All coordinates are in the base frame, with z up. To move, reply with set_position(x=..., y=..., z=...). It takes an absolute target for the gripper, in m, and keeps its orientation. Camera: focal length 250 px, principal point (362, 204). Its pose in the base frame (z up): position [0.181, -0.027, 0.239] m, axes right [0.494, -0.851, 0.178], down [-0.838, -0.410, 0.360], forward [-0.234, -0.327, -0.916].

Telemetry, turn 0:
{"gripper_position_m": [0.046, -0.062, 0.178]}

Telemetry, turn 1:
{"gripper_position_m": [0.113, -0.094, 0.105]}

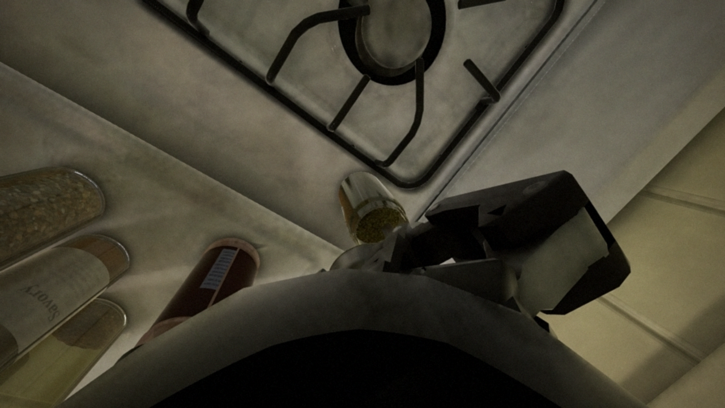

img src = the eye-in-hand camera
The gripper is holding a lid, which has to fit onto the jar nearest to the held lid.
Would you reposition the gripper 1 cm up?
set_position(x=0.113, y=-0.094, z=0.115)

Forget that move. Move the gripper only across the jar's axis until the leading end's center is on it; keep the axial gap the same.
set_position(x=0.130, y=-0.104, z=0.105)

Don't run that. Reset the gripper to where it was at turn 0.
set_position(x=0.046, y=-0.062, z=0.178)
